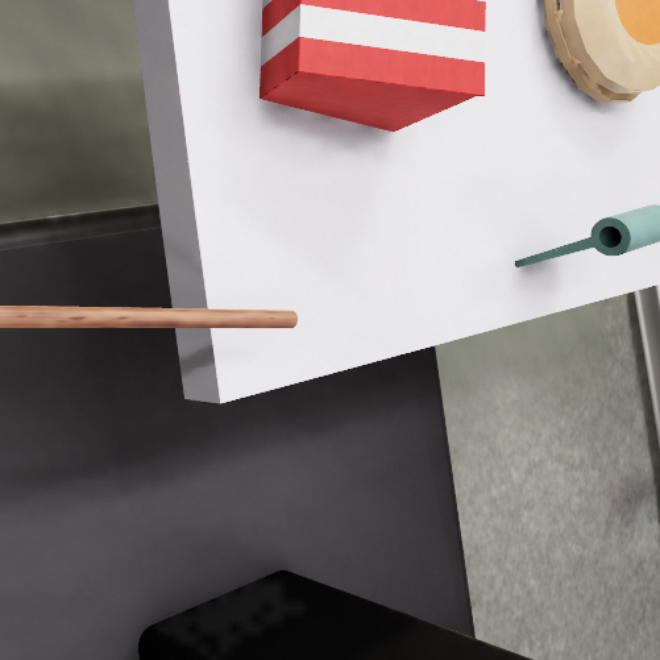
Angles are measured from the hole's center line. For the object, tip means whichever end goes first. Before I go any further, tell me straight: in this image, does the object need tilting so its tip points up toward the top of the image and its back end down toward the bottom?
Yes
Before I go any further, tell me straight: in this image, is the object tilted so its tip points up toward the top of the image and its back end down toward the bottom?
No
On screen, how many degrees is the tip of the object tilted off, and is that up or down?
15.3°, down
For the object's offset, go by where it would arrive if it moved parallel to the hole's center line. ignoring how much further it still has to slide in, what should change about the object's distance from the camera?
make it closer
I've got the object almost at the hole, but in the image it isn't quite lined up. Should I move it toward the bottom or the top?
bottom
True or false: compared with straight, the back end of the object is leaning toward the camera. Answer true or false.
false
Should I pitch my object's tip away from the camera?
Yes.
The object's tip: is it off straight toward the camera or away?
Toward, by 11.8°.
